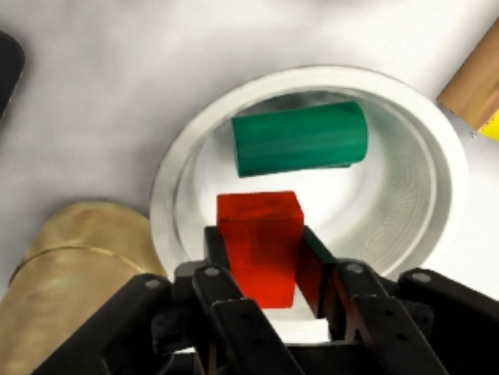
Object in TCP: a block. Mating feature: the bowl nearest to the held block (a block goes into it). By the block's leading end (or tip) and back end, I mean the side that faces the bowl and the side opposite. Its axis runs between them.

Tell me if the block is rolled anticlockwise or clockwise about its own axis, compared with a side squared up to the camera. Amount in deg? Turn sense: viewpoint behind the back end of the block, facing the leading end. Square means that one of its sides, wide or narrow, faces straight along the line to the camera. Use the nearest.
clockwise, 12 degrees
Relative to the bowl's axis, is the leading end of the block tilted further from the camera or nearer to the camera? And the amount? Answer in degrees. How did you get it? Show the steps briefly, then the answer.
If it were straight, the block would be seen about 37° from end-on
It's seen about 37° from end-on
Its back end leans 37 - 37 = 0°
Answer: 0 degrees
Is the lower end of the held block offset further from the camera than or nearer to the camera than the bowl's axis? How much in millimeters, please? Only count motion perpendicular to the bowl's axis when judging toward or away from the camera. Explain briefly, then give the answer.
Leading end at (252, 237), bowl at (304, 223)
Gap along the axis ≈ 18.6 mm
Pushed straight in, it lands at (248, 215)
Its miss has a component of 22.7 px nearer to the camera
Scale that way ≈ 1.66 px/mm
Offset = 22.7 / 1.66 = 13.7 mm
Answer: nearer, 13.7 mm
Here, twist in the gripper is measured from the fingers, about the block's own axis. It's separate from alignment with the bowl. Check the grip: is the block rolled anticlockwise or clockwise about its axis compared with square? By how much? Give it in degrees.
anticlockwise, 2 degrees
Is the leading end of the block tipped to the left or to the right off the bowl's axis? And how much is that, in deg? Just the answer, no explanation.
left, 1 degree
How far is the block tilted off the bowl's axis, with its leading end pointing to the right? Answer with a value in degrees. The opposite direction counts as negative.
-1
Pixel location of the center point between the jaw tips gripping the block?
(253, 245)
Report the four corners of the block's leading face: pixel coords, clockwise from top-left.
(216, 190), (294, 190), (284, 279), (215, 279)
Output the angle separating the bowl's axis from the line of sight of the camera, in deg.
37 degrees
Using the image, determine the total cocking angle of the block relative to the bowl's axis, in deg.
1 degree
